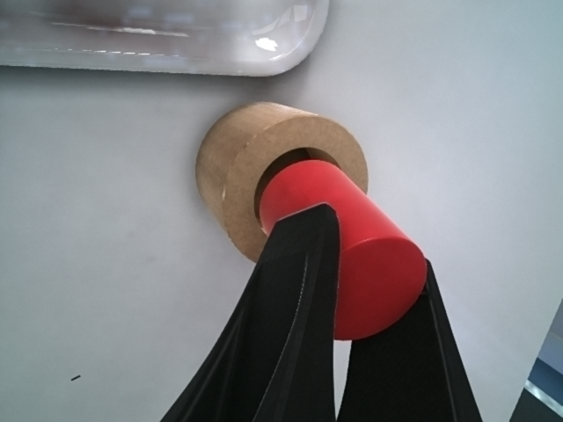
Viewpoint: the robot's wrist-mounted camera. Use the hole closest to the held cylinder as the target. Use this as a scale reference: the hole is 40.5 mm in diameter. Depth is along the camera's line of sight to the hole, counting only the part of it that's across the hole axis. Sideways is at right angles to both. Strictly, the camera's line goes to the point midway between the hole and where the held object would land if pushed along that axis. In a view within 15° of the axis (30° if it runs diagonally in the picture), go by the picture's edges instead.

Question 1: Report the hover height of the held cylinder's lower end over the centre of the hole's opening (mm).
12.6 mm
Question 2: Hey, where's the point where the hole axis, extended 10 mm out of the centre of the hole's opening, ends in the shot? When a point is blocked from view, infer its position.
(313, 205)
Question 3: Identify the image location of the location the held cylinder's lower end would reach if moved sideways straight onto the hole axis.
(316, 208)
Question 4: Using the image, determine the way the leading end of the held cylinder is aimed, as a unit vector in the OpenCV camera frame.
[-0.28, -0.49, 0.83]
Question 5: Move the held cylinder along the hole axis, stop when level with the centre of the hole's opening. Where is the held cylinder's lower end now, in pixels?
(290, 193)
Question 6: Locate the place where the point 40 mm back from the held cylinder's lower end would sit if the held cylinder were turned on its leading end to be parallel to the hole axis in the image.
(372, 251)
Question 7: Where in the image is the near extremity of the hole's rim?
(264, 171)
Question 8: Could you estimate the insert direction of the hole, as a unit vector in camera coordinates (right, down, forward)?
[-0.41, -0.34, 0.85]
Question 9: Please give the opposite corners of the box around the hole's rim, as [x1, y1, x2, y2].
[254, 147, 344, 243]
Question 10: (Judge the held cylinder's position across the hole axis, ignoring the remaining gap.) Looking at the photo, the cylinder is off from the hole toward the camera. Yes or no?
Yes
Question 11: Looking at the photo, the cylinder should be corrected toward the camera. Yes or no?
No
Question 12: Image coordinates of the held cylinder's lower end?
(305, 204)
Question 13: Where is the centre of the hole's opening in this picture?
(301, 197)
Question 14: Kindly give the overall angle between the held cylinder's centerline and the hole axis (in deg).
11°
